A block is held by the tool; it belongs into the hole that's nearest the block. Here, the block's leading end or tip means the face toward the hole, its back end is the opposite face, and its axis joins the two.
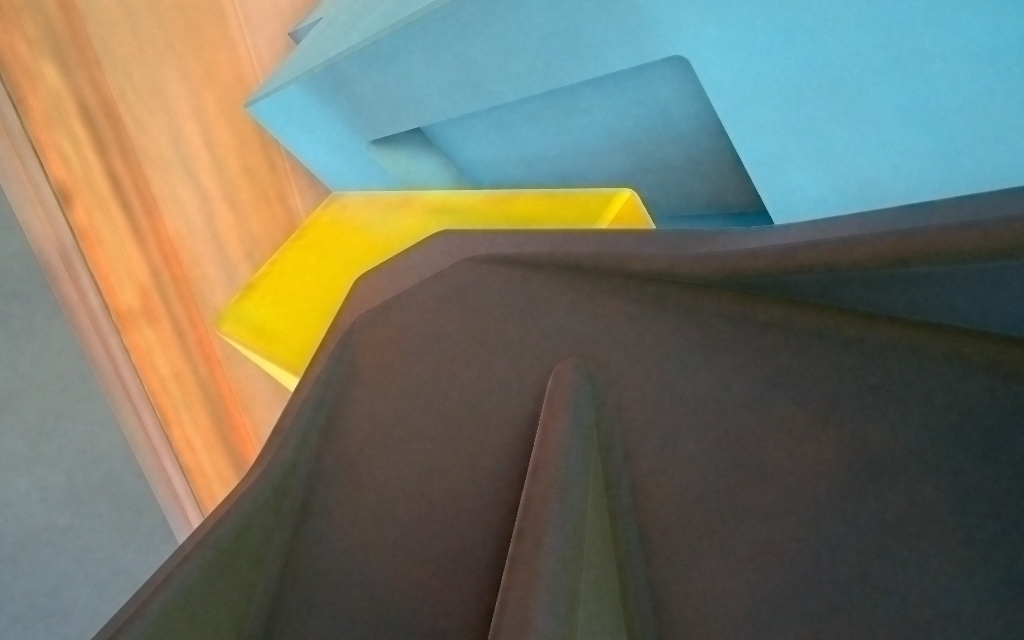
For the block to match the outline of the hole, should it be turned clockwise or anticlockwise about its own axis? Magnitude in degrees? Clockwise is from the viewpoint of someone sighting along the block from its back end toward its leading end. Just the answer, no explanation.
2 deg anticlockwise

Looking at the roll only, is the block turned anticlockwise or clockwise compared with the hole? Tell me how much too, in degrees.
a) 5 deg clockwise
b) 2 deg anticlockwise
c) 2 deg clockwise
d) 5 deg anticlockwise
c

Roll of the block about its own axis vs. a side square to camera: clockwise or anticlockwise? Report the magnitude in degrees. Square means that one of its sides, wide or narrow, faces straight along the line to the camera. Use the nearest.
33 deg clockwise
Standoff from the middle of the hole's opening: 12.4 mm
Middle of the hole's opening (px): (543, 197)
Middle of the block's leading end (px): (504, 266)
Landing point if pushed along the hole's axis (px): (548, 198)
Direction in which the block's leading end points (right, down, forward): [0.56, -0.76, 0.33]

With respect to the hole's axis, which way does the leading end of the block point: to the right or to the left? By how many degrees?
5 deg right

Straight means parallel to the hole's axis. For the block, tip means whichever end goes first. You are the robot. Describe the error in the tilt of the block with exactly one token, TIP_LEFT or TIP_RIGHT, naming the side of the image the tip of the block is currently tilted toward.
TIP_RIGHT
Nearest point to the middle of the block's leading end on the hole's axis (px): (499, 265)

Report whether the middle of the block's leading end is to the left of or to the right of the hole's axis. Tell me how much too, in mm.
0.6 mm right

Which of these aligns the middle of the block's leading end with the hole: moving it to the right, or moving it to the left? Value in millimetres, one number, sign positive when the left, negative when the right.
0.6
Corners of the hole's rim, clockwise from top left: (360, 143), (684, 51), (800, 273), (478, 265)

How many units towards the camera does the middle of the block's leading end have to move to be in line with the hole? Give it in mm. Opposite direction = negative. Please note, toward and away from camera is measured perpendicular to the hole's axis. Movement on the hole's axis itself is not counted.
-0.6
